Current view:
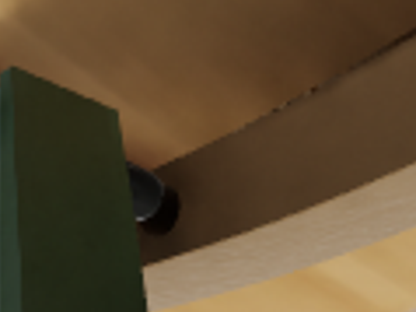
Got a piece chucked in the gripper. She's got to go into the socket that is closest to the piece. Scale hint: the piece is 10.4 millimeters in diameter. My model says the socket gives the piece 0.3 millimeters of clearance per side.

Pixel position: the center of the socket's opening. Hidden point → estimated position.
(159, 210)

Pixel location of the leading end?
(149, 199)

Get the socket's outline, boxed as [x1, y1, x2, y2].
[139, 184, 180, 237]

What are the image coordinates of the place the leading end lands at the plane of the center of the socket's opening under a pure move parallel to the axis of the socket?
(160, 202)

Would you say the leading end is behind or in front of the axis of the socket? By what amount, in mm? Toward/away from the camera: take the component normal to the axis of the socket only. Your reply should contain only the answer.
0.3 mm behind

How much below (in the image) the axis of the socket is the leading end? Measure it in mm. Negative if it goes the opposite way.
-1.7

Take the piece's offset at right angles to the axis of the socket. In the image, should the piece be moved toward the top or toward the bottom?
Bottom

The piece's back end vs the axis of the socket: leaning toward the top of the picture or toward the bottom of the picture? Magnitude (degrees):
6° up
